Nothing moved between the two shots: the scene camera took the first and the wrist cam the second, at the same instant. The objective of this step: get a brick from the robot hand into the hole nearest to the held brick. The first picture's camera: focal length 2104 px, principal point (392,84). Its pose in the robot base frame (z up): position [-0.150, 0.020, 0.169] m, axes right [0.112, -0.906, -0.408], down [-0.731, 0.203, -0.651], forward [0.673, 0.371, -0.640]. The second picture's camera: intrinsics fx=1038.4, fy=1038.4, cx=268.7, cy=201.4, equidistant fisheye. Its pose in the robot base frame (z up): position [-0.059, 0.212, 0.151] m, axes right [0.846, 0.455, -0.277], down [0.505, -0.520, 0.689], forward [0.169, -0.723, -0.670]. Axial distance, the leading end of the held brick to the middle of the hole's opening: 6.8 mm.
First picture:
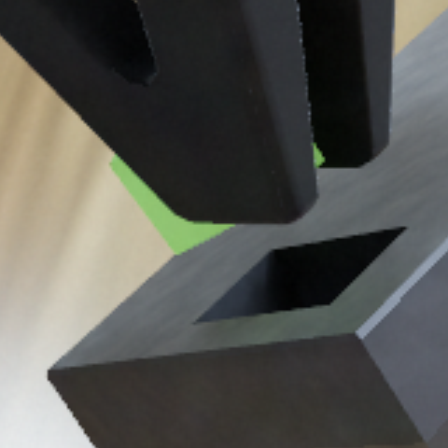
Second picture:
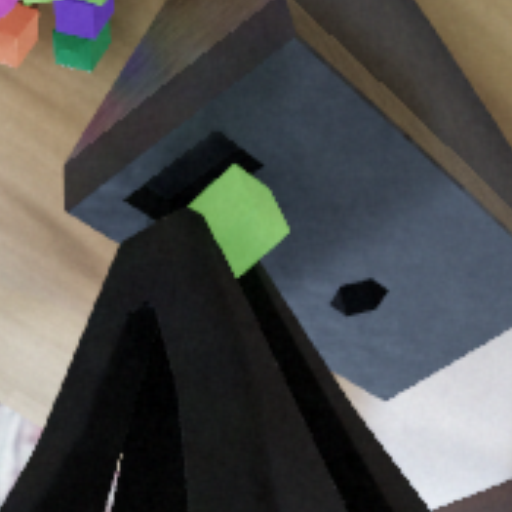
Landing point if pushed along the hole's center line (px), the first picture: (293,270)
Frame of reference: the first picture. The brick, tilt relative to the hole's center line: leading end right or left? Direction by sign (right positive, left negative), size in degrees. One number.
4
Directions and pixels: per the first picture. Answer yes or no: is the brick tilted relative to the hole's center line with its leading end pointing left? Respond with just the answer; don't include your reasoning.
No
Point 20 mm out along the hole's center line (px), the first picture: (172,78)
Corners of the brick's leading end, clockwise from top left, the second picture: (155,236), (234,163), (269,188), (191,258)
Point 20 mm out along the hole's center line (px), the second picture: (210,285)
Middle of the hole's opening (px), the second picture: (193,182)
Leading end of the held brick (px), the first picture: (252,205)
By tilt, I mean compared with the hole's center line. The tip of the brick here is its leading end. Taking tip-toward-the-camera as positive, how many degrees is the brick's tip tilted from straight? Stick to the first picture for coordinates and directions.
9 degrees
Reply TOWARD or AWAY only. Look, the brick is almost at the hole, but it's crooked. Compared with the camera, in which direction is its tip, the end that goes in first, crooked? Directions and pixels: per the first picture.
TOWARD
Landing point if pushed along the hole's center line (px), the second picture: (206,179)
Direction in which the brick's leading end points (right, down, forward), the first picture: [0.58, 0.81, 0.10]
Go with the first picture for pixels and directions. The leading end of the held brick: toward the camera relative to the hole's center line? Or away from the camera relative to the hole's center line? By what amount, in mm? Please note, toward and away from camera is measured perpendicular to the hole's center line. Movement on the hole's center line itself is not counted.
2.0 mm away
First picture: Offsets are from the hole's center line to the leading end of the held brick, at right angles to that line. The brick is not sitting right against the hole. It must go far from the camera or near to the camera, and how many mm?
Near to the camera, by 2.0 mm.
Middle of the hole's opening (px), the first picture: (298,275)
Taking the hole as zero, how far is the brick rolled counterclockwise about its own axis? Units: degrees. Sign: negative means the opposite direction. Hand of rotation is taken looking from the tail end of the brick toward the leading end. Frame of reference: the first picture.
0
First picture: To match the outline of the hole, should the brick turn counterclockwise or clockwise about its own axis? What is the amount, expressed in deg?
0°
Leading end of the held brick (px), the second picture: (212,212)
